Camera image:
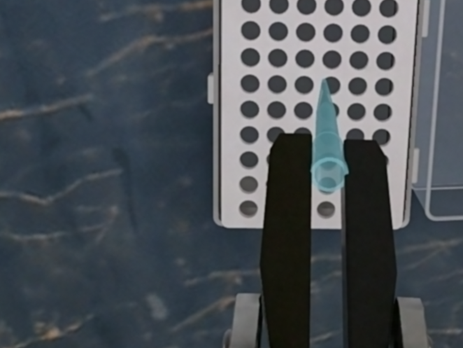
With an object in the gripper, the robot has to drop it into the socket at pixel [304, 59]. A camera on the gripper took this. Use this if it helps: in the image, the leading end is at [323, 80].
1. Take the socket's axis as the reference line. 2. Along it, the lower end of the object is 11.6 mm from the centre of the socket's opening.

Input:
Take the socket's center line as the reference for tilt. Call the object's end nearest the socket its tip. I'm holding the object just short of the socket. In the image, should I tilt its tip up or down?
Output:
Down

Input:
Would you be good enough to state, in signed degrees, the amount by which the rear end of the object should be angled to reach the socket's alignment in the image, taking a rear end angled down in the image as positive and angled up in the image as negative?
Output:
-5°

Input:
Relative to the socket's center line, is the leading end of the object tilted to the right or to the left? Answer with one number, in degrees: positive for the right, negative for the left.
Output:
1

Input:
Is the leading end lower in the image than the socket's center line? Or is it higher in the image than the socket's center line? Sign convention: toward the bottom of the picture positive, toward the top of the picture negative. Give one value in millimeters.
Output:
6

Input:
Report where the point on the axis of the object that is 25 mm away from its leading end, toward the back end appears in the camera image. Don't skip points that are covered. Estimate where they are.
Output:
[325, 105]

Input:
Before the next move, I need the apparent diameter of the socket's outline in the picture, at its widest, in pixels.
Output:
20

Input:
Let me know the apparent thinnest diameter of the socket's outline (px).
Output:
19

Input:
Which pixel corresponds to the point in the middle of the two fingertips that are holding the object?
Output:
[327, 147]

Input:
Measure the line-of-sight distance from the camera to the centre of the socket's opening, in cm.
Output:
20.8 cm

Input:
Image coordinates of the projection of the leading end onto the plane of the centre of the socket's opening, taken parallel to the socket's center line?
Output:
[322, 73]
